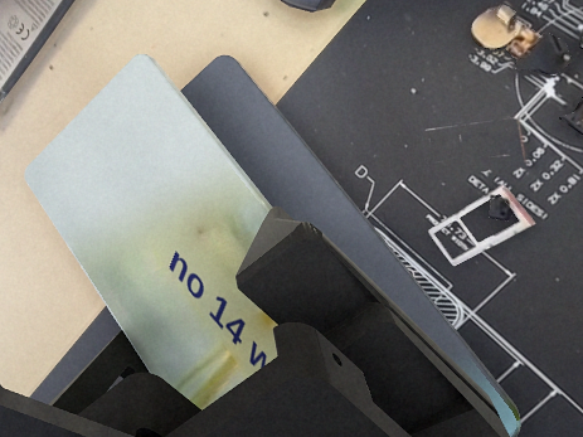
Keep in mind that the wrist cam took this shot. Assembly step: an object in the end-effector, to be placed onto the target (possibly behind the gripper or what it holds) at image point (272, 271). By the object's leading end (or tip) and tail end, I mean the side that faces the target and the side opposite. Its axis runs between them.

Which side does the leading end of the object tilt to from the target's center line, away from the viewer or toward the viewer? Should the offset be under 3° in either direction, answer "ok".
ok
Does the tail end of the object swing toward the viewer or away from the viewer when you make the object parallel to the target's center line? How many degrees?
away, 2°
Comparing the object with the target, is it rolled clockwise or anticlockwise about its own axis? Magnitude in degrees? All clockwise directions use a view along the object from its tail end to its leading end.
0°
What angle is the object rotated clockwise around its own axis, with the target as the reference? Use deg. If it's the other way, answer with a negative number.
0
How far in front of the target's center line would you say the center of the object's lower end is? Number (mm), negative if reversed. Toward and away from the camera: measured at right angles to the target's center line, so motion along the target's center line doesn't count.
-17.6
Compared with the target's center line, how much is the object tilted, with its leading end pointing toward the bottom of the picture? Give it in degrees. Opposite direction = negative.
-6
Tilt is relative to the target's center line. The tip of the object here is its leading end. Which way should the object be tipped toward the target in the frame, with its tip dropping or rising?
dropping
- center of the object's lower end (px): (212, 287)
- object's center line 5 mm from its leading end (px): (207, 290)
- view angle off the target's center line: 19°
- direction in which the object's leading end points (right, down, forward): [0.40, 0.04, 0.91]
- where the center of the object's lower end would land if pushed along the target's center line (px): (230, 283)
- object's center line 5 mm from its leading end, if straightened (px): (206, 289)
